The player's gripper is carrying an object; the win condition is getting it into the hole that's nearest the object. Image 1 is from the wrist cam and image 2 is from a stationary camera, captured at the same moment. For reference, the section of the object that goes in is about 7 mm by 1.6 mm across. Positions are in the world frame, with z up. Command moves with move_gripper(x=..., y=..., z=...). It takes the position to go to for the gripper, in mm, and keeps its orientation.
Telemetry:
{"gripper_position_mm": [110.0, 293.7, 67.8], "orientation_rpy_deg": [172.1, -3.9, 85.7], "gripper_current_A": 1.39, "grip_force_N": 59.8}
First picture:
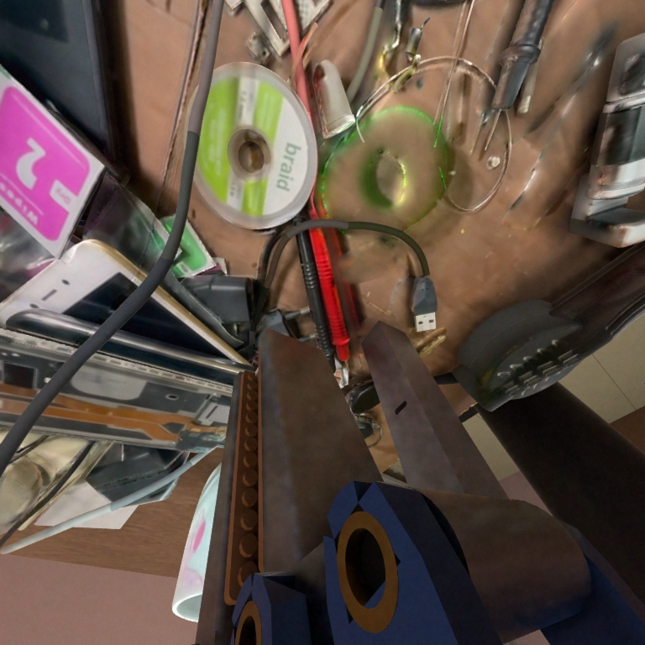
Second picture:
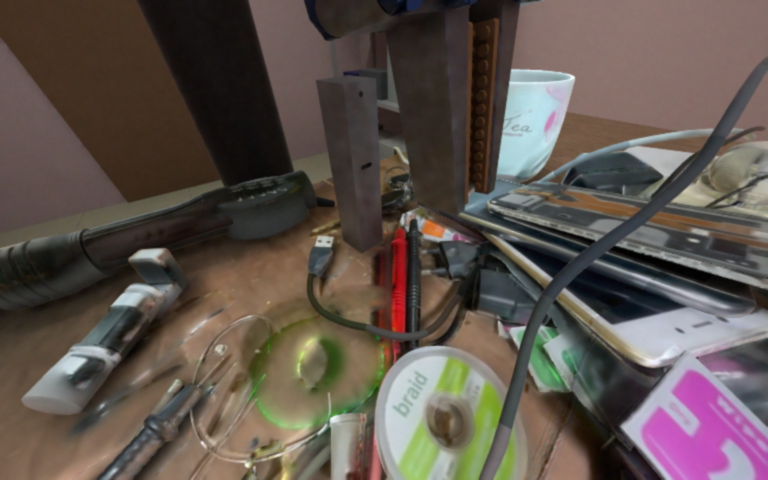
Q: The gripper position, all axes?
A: [110.0, 293.7, 67.8]
